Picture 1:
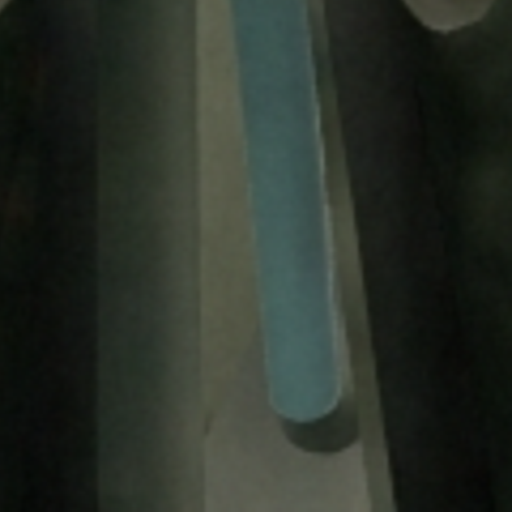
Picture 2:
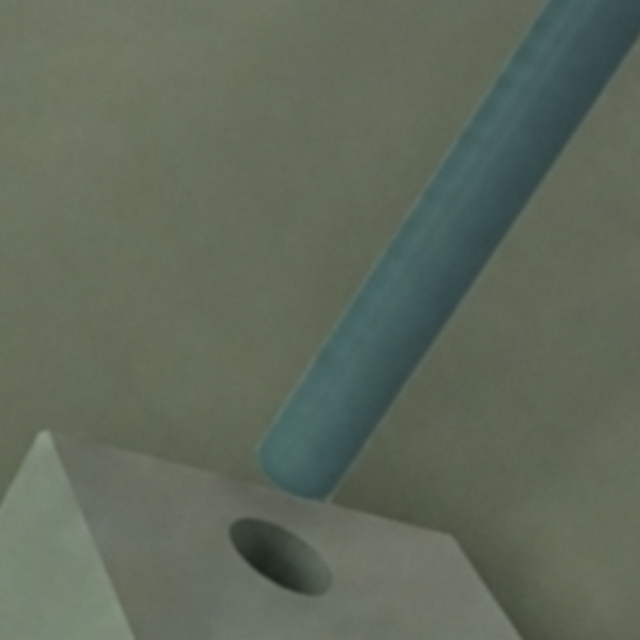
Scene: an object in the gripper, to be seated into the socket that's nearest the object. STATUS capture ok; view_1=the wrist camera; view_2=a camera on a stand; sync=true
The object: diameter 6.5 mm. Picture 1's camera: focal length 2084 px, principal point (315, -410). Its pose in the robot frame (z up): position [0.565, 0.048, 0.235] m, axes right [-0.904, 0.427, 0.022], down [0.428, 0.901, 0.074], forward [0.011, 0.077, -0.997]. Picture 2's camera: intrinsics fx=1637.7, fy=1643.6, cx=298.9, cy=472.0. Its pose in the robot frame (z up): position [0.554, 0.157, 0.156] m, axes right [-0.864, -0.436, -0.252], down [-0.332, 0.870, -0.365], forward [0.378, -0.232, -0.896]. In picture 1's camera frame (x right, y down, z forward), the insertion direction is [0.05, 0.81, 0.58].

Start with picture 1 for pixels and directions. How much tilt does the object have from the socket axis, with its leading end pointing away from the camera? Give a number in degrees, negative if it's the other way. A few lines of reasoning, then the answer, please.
Leading end at (305, 397)
30 mm back along its center line: (284, 170)
If it were straight, that would be at (287, 188)
The difference has a component of 18.6 px further from the camera
At about 9.49 px/mm, that's 18.6 / 9.49 = 2.0 mm
Its rear end leans asin(2.0 / 30) = 4° that way, so its leading end points nearer to the camera
So: -4
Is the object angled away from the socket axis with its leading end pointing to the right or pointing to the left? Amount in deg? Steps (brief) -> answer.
Leading end at (305, 397)
30 mm back along its center line: (284, 170)
If it were straight, that would be at (287, 188)
The difference has a component of 1.5 px to the left
At about 11.76 px/mm, that's 1.5 / 11.76 = 0.1 mm
Its rear end leans asin(0.1 / 30) = 0° that way
So: 0°
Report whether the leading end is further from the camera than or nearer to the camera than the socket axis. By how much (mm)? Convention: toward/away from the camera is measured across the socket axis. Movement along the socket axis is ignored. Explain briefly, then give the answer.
Picture 1: leading end at (305, 397), socket at (324, 411)
Picture 2: leading end at (287, 481), socket at (281, 556)
Let g be the gap along the axis, d the offset away from picture 1's camera, and s the offset to the right in picture 1
s ≈ -1.7 mm
In picture 1 it looks 1.3 mm out along the axis: 0.55 g + 0.84 d + 0.01 s = 1.3
In picture 2 it looks 4.9 mm out along the axis: 0.9 g + 0.39 d - 0.19 s = 4.9
Solving: g = 6.2 mm, d = -2.5 mm
So: Nearer, 2.5 mm
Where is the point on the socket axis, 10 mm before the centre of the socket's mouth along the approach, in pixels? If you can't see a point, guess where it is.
(319, 347)
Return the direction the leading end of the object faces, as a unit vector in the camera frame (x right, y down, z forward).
[0.06, 0.85, 0.52]
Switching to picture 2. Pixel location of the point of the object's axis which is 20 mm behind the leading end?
(437, 255)
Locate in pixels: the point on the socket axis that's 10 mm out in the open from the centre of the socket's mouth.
(347, 452)
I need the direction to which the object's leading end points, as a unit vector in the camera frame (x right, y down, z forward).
[-0.52, 0.78, 0.34]
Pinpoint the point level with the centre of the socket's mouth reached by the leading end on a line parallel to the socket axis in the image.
(248, 544)
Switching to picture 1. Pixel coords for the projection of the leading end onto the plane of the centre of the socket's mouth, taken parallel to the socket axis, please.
(308, 435)
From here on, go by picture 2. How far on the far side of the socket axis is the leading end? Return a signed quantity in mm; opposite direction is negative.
-1.3
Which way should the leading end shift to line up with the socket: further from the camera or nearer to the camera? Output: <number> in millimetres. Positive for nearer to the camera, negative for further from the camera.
-1.3
